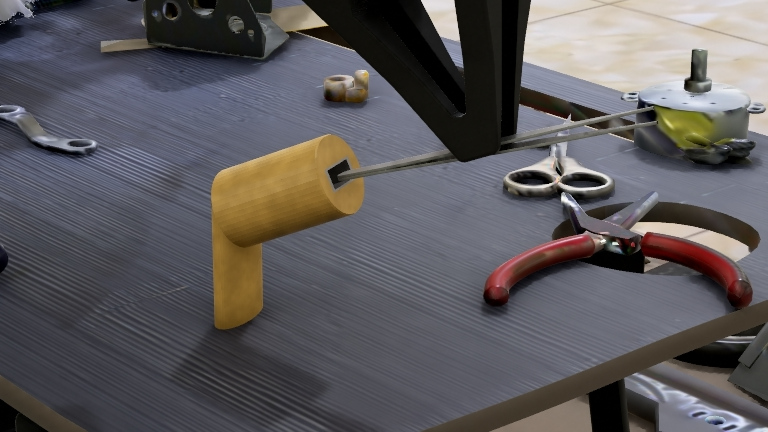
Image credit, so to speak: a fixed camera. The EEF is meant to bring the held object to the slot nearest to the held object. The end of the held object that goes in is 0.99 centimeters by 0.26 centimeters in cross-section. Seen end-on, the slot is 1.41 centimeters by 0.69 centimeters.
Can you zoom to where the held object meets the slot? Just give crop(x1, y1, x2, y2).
crop(280, 70, 430, 220)
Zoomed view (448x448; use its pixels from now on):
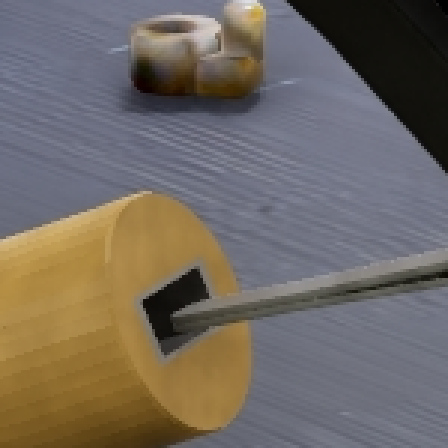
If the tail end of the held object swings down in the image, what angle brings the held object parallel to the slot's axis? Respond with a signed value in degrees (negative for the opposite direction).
-6.1
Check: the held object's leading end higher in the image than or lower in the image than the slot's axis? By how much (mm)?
0.7 mm lower
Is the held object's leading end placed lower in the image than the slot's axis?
Yes
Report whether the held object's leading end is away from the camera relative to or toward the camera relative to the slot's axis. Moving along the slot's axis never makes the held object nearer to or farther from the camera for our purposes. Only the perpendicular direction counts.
Toward
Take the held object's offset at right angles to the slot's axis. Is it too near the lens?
Yes
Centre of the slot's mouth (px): [181, 311]
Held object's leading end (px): [181, 318]
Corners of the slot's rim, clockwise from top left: [141, 300], [197, 265], [220, 321], [164, 357]
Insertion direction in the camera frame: [-0.82, 0.26, 0.50]
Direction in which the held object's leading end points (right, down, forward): [-0.85, 0.15, 0.50]
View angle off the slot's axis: 58.9 deg
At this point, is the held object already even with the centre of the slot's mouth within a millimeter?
Yes
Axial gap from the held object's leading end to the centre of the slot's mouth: 0.6 mm
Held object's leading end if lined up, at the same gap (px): [185, 310]
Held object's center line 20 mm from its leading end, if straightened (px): [328, 270]
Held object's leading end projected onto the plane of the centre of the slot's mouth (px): [177, 319]
